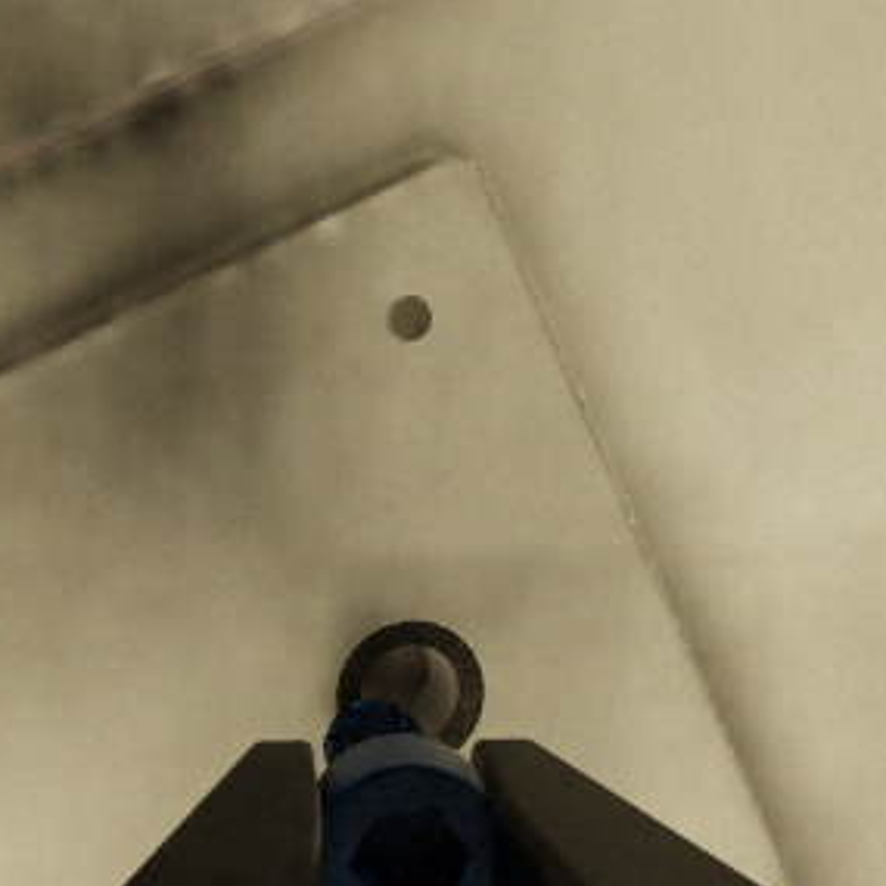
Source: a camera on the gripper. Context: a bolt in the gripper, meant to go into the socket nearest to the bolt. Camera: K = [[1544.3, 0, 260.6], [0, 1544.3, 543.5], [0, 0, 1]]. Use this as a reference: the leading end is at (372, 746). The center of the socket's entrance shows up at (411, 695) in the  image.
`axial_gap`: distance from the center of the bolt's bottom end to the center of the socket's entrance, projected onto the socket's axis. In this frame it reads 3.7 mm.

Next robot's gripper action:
Swing the bolt's back end 9° right, pivoting on its leading end. Shift the bolt 4.2 mm right and 3.3 mm up in the image. Then slide it straight in.
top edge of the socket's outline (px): (411, 644)
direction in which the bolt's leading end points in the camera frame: [0.00, -0.12, 0.99]
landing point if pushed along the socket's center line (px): (362, 735)
